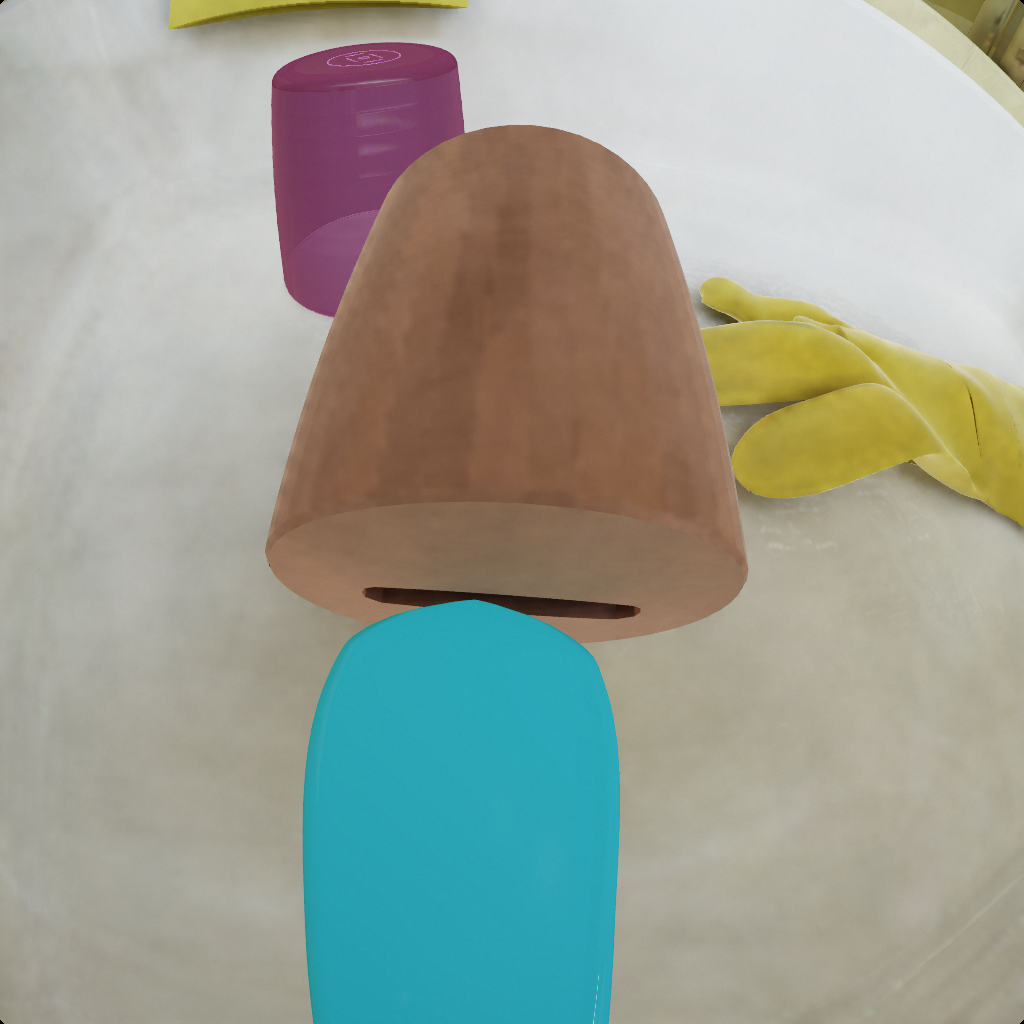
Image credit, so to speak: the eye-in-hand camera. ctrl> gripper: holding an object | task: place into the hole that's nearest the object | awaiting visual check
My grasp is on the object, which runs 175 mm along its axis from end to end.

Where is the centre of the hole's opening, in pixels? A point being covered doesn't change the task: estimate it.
[504, 604]

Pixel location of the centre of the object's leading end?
[471, 610]

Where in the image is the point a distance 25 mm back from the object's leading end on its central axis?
[465, 887]

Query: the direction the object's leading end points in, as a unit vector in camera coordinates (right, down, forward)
[-0.01, -0.76, 0.65]

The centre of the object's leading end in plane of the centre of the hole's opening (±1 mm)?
yes

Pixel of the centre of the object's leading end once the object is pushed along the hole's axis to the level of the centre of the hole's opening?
[472, 602]

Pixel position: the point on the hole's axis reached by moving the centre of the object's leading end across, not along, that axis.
[504, 613]

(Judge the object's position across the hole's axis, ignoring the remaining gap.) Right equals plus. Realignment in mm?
3.1 mm

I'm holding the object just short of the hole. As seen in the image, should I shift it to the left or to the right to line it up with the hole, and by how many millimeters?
To the right, 3.1 mm

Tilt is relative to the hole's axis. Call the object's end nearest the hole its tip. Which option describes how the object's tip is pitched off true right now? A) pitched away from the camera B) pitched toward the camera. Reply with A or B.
A

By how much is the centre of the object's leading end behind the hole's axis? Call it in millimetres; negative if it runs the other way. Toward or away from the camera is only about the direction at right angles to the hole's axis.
-0.3

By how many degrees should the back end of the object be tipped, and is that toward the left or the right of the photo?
2°, toward the left.

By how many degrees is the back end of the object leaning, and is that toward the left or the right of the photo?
2°, toward the right.
